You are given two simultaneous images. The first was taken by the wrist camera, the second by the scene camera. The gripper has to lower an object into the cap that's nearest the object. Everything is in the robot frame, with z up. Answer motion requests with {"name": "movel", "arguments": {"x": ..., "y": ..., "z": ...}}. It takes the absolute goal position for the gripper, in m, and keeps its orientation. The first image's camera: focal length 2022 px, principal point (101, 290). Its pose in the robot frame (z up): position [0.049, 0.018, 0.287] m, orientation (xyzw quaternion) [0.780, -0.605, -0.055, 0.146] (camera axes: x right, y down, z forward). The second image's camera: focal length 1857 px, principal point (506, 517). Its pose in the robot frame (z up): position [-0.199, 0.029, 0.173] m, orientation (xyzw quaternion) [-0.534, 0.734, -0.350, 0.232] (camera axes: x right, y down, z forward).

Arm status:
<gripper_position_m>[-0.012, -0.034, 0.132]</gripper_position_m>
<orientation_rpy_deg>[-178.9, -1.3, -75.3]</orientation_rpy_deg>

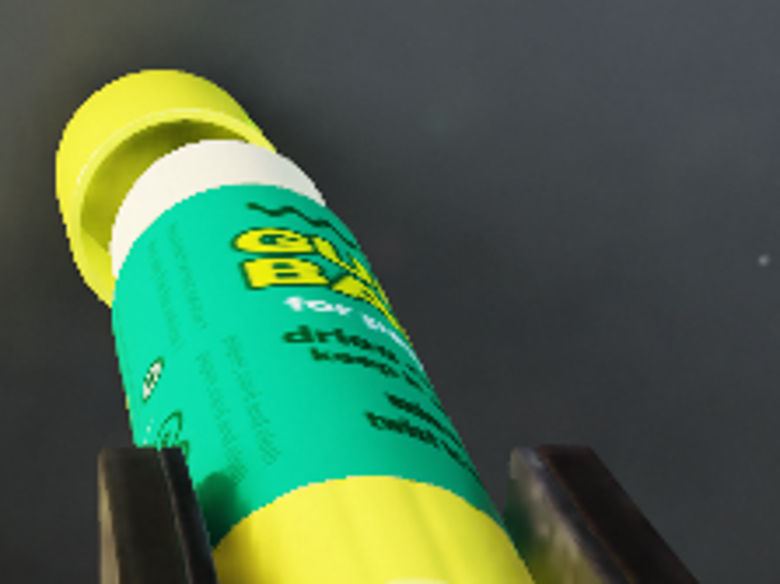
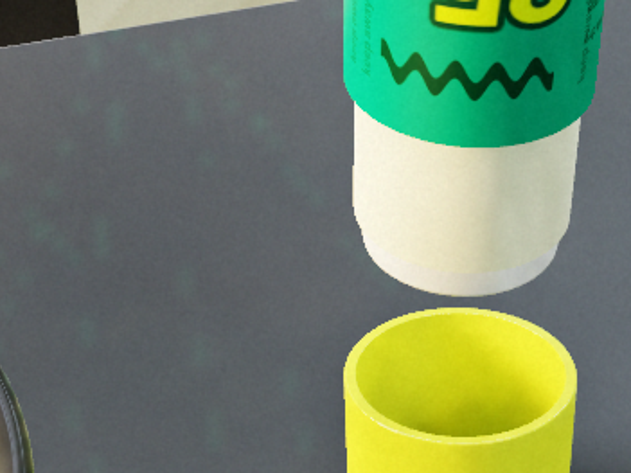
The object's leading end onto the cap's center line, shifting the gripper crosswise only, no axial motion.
{"name": "movel", "arguments": {"x": -0.016, "y": -0.033, "z": 0.132}}

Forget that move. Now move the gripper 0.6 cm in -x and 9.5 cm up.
{"name": "movel", "arguments": {"x": -0.018, "y": -0.034, "z": 0.227}}
